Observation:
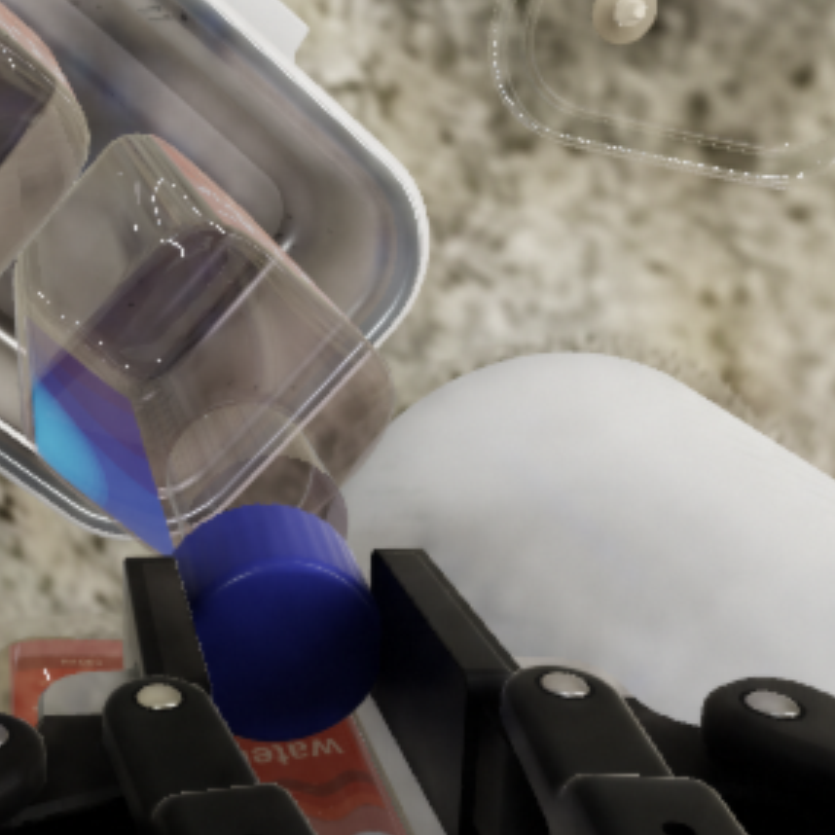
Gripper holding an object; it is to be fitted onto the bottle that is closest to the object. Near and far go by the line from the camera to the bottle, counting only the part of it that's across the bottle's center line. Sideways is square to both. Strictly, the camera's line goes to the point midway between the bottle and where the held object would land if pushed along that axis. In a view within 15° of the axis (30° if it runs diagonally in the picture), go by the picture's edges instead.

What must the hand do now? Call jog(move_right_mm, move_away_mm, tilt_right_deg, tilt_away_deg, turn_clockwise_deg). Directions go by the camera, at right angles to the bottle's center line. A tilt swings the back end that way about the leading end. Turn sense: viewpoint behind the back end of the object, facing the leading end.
jog(4.8, -7.0, 2, 1, 0)
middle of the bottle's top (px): (266, 531)
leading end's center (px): (259, 594)
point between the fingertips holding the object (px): (273, 618)
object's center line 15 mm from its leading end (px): (279, 650)
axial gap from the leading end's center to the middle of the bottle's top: 4.6 mm
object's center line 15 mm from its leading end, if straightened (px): (282, 650)
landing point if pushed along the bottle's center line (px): (253, 579)
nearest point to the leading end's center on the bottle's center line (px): (273, 545)
